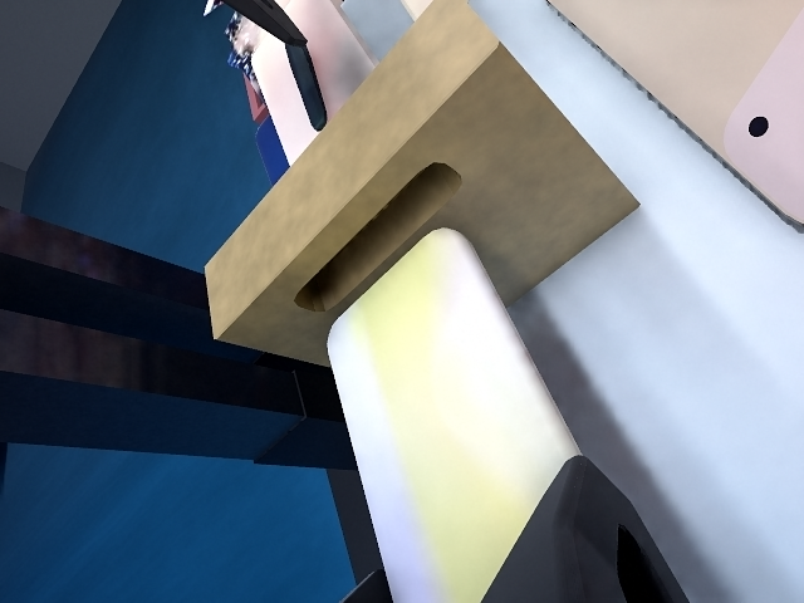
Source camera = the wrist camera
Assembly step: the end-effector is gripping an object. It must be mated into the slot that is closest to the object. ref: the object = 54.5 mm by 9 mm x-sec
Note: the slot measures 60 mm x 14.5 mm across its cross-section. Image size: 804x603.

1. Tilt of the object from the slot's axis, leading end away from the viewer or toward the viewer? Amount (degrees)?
toward, 0.4 deg
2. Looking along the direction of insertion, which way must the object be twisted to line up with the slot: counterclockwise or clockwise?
clockwise
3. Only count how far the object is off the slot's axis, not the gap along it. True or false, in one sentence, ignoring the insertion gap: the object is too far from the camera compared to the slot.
True, it is too far from the camera.
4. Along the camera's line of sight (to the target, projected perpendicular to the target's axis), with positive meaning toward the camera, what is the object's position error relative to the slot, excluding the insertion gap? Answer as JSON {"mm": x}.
{"mm": -10.2}
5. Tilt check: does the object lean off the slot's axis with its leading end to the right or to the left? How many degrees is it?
right, 0.9 deg
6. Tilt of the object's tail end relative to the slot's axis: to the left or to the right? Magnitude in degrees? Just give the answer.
left, 0.9 deg
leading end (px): (386, 279)
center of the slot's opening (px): (373, 245)
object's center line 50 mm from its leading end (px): (446, 440)
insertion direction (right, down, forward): [-0.31, -0.76, 0.58]
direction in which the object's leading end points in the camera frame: [-0.29, -0.77, 0.57]
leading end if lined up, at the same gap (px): (378, 257)
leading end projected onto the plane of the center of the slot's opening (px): (381, 267)
